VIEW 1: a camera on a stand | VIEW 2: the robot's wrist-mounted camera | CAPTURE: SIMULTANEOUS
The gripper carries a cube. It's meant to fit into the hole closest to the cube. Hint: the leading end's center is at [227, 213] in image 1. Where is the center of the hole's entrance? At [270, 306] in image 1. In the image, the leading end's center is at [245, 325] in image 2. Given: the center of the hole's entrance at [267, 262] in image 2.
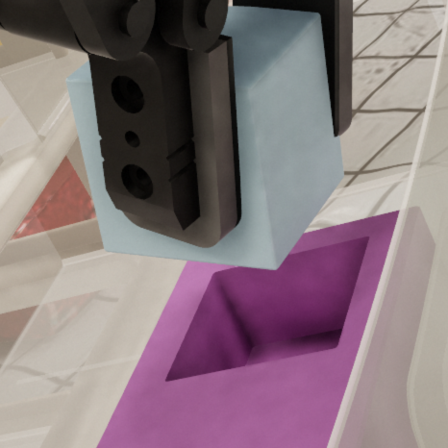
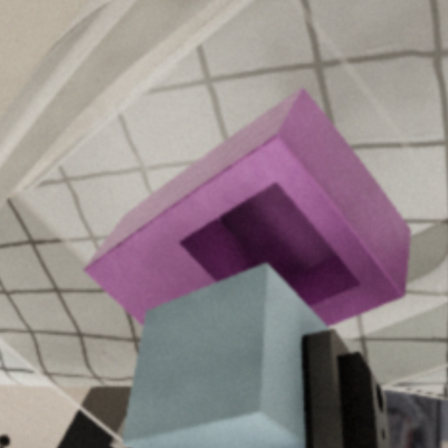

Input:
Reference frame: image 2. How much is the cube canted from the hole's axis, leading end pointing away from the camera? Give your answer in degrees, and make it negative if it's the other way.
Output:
-6

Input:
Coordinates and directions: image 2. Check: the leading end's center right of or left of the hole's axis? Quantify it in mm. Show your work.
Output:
Leading end at [245, 325], hole at [267, 262]
Gap along the axis ≈ 23.0 mm
Pushed straight in, it lands at [268, 267]
Its miss has a component of 2.6 px right
Scale that way ≈ 3.68 px/mm
Offset = 2.6 / 3.68 = 0.7 mm
Answer: right, 0.7 mm

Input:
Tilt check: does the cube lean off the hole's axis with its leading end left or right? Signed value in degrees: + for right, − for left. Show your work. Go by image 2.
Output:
Leading end at [245, 325]
30 mm back along its center line: [237, 439]
If it were straight, that would be at [206, 423]
The difference has a component of 35.1 px right
At about 4.66 px/mm, that's 35.1 / 4.66 = 7.5 mm
Its rear end leans asin(7.5 / 30) = 14° that way, so its leading end points left
Answer: -14

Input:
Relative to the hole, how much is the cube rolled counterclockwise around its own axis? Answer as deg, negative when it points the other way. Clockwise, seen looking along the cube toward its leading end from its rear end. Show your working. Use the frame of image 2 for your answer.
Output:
Across its leading end, its midline runs from [190, 344] to [308, 304]
Matched to the hole, that would run from [197, 348] to [301, 298]
So it's rolled about 9° clockwise
Answer: -9

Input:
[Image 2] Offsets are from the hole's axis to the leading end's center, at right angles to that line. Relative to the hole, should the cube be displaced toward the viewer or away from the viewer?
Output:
Toward the viewer

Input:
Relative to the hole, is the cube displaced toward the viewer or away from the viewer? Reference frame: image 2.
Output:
Away from the viewer
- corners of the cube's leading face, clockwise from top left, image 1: [185, 164], [345, 176], [277, 271], [103, 252]
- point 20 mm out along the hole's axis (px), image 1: [228, 225]
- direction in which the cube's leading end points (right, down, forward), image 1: [0.13, 0.86, 0.49]
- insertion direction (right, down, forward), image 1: [0.40, 0.80, 0.44]
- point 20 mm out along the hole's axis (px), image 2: [247, 312]
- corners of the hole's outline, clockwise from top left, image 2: [178, 242], [276, 181], [361, 284], [260, 327]
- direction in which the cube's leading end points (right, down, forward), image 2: [0.07, -0.82, 0.57]
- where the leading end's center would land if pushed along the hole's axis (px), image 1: [275, 308]
